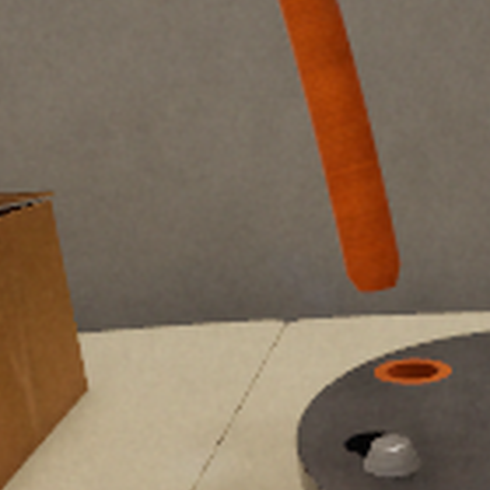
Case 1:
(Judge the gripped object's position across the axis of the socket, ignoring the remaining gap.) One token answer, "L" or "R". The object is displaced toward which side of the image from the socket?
L
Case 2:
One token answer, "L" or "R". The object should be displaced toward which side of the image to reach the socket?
R
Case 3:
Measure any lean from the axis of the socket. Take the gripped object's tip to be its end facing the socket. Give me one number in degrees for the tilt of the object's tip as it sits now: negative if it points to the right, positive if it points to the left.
-6°
